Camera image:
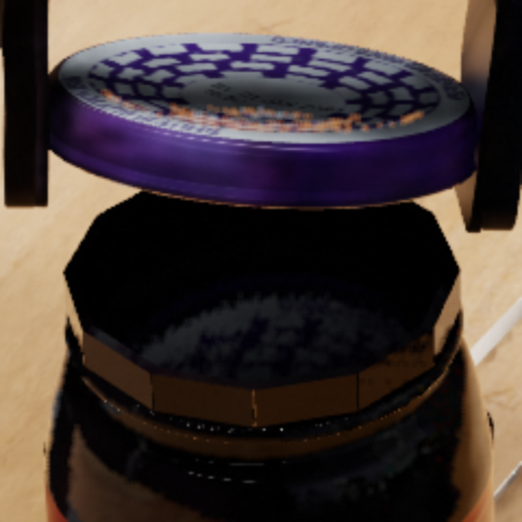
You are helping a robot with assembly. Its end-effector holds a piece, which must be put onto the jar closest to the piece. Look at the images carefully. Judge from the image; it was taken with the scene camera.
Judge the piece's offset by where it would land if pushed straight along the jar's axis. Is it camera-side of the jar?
No.
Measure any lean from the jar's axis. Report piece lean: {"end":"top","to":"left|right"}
{"end":"top","to":"right"}
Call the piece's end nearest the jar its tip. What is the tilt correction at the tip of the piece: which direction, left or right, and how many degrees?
Right, 6°
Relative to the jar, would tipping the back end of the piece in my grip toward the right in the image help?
No
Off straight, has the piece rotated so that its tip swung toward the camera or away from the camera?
Toward the camera
